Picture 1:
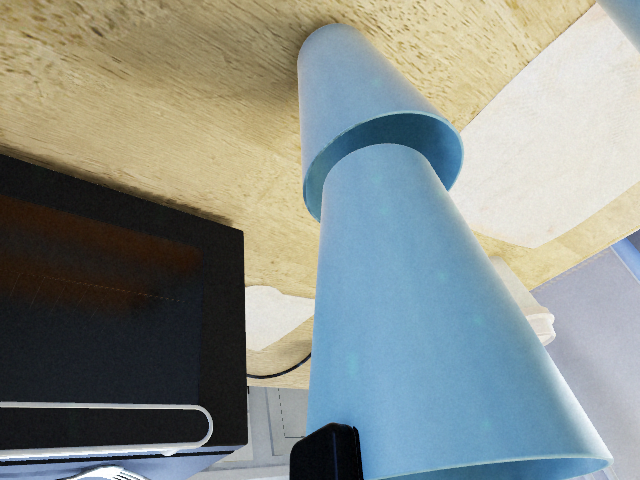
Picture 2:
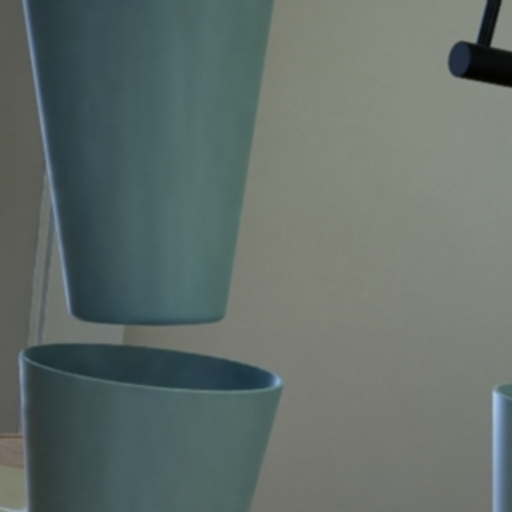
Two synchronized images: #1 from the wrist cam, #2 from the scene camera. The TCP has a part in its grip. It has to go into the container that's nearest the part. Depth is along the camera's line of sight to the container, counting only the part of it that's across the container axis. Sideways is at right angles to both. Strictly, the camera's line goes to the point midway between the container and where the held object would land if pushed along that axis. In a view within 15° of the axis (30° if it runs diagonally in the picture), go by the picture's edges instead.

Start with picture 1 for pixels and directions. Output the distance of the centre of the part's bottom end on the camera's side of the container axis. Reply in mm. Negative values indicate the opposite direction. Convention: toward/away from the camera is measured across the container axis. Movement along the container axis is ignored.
+16
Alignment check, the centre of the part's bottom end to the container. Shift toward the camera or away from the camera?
away
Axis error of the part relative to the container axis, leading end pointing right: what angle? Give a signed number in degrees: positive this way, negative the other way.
+6
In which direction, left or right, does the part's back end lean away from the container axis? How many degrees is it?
left, 6 degrees
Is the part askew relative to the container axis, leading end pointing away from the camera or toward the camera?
away
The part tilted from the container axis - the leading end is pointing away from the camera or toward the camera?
away
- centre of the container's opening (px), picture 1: (384, 182)
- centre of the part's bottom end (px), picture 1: (376, 184)
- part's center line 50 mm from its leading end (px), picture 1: (397, 270)
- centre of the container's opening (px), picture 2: (154, 366)
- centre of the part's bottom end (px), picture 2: (148, 319)
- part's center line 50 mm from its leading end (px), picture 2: (148, 174)
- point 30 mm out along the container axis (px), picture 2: (164, 278)
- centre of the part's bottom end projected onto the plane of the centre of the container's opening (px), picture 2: (143, 358)
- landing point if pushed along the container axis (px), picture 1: (369, 165)
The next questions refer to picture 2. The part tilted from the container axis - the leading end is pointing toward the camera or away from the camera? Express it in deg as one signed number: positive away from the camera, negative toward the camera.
-2
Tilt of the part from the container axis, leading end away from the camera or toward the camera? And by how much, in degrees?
toward, 2 degrees
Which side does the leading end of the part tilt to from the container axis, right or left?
right
